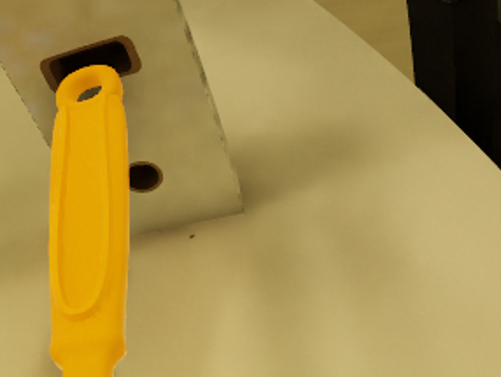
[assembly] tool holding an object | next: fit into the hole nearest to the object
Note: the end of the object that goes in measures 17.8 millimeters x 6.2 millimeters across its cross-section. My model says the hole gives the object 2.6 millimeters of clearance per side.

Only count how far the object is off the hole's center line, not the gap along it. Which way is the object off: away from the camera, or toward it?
toward
